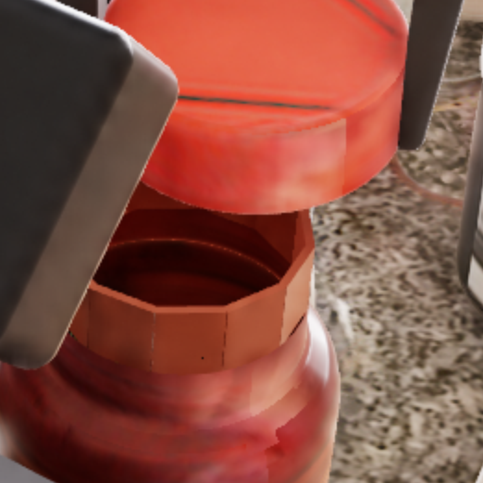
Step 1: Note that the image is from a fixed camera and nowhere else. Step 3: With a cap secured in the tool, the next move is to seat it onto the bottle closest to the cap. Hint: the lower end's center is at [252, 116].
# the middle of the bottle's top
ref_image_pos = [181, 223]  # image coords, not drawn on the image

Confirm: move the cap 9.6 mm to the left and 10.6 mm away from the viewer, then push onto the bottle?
Not yet. That move goes the wrong way. Tilt the cap's tail end 3 degrees to the right, pivoting on its lower end. Shift the cap 9.6 mm to the left and 10.6 mm toward the viewer. Then guide it straight on.
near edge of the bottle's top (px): [173, 313]
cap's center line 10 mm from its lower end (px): [253, 64]
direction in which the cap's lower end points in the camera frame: [0.01, 0.74, 0.67]
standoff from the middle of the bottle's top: 13.4 mm
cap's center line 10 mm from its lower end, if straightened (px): [256, 64]
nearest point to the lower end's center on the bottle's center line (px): [185, 155]
